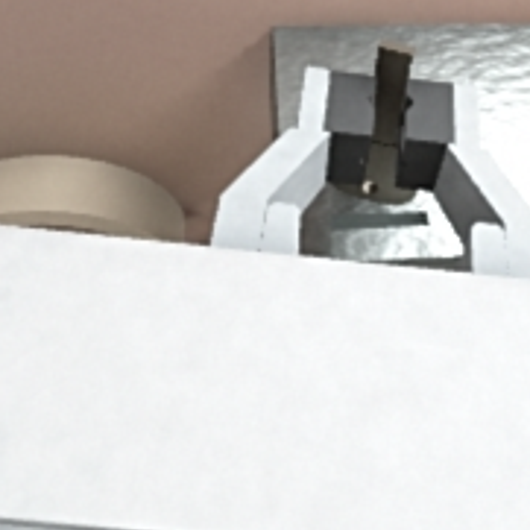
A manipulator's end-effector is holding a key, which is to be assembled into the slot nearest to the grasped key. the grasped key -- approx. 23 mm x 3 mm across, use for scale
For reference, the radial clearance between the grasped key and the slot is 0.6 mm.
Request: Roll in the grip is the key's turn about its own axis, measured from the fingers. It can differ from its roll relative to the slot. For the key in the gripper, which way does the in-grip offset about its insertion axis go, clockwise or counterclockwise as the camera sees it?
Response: clockwise

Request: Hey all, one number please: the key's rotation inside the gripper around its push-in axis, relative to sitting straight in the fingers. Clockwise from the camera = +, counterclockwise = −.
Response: 10°

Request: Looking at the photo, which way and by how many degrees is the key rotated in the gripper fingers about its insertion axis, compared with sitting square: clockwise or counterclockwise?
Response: clockwise, 10°

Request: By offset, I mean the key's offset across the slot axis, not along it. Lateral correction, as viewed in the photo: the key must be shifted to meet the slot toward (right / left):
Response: Right

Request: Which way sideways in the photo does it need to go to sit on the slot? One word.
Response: right

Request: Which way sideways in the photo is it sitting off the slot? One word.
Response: left

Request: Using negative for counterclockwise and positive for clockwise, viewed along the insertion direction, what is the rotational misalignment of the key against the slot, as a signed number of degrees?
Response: +21°

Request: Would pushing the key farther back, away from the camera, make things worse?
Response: Yes

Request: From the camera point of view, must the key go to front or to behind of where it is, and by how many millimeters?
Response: To front, 5 mm

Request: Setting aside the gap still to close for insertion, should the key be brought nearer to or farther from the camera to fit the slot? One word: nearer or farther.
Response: nearer
